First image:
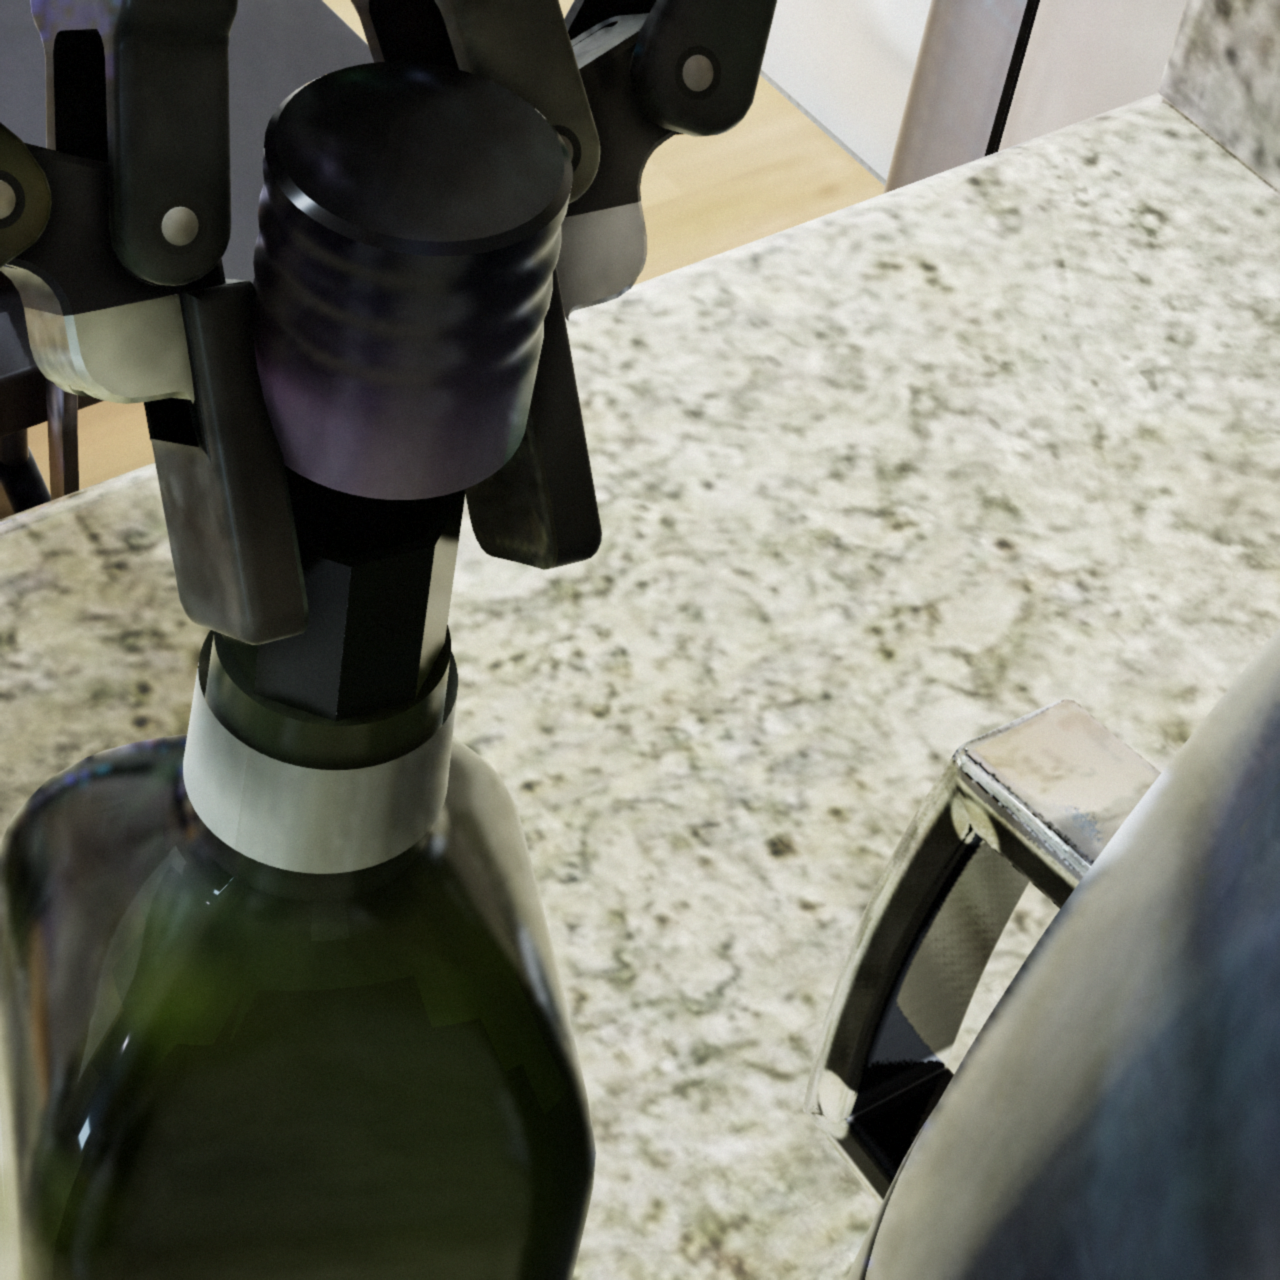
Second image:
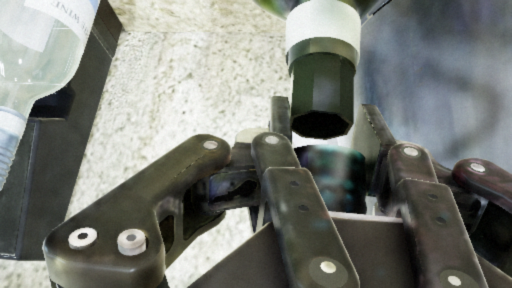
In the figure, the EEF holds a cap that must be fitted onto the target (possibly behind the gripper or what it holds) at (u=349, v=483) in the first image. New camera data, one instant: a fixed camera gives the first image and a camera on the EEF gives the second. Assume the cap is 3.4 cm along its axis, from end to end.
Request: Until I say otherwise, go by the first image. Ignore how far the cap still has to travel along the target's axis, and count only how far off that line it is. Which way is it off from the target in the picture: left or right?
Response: Right
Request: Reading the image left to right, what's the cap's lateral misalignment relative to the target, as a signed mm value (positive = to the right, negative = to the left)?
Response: +2.8 mm
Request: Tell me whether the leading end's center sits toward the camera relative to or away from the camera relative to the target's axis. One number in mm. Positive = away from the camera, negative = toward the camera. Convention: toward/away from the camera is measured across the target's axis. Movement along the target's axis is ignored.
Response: -0.6
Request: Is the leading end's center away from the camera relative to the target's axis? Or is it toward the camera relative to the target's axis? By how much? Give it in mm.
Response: 0.6 mm toward
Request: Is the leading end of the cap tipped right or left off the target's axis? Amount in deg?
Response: 1° left
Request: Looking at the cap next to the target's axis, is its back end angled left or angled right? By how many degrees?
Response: 1° right
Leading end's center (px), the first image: (384, 400)
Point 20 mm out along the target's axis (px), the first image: (363, 347)
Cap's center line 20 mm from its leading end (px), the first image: (404, 256)
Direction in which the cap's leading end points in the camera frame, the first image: [-0.16, 0.68, 0.71]
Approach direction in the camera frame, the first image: [-0.14, 0.69, 0.71]
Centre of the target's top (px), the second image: (319, 126)
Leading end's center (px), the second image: (323, 160)
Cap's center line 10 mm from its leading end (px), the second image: (322, 185)
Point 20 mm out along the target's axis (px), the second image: (317, 174)
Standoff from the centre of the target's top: 13.4 mm
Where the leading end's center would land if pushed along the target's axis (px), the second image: (324, 128)
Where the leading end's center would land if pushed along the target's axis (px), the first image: (374, 490)
